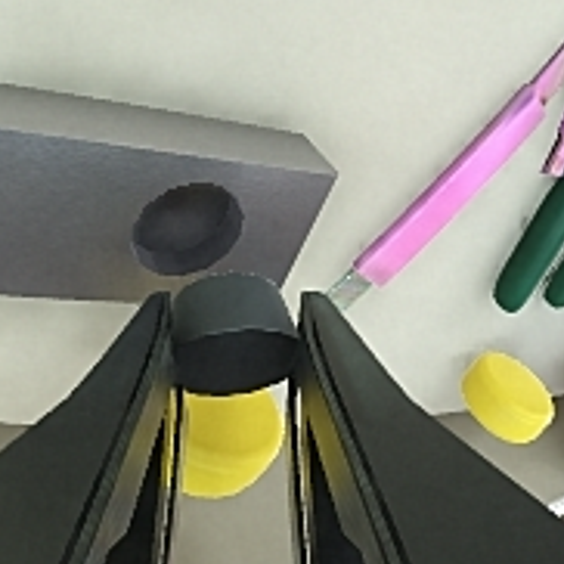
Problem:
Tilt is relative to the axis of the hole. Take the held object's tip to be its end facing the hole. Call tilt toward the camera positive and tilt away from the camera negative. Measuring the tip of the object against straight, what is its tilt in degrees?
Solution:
+6°
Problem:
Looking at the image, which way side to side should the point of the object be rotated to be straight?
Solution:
Left
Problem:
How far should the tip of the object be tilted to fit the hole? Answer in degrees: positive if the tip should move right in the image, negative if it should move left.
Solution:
-16°
